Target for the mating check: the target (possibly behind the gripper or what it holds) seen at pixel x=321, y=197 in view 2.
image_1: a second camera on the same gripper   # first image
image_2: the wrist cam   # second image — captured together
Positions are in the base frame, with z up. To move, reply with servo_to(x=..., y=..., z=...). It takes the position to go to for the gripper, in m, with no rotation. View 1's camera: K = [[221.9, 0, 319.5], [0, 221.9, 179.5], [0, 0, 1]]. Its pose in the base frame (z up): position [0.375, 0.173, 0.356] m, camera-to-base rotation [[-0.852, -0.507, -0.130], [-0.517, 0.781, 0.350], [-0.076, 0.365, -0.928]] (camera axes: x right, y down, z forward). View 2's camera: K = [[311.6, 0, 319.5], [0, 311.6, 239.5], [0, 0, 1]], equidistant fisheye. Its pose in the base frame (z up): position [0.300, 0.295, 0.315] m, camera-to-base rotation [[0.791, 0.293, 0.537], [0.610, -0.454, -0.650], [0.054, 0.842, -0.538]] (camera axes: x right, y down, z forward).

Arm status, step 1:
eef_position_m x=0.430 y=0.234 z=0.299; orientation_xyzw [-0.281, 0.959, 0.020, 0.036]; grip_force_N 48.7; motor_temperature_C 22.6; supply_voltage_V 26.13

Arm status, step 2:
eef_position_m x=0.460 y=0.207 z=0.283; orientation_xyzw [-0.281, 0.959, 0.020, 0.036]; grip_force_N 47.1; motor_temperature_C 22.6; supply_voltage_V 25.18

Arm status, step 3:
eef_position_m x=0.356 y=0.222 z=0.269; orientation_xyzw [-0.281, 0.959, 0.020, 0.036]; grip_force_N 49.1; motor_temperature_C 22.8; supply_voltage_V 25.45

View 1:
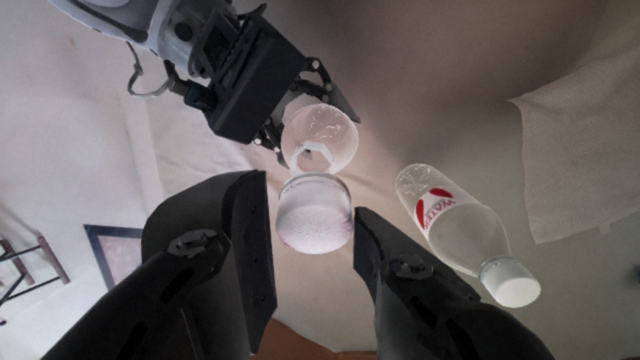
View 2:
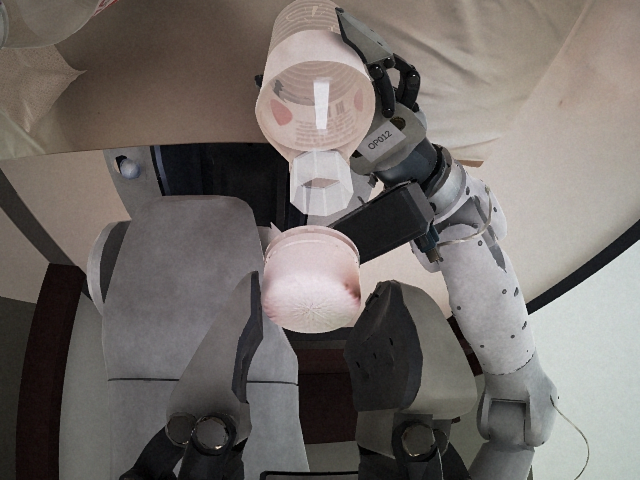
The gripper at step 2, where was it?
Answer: x=0.460 y=0.207 z=0.283

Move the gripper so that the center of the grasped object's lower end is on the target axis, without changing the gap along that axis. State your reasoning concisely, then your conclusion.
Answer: Now at x=0.356 y=0.222 z=0.269
Move by x=0.007 y=-0.001 z=0.000
x: 0.356 + 0.007 = 0.363
y: 0.222 - 0.001 = 0.221
z: 0.269 + 0.000 = 0.269
=> servo_to(x=0.363, y=0.221, z=0.269)
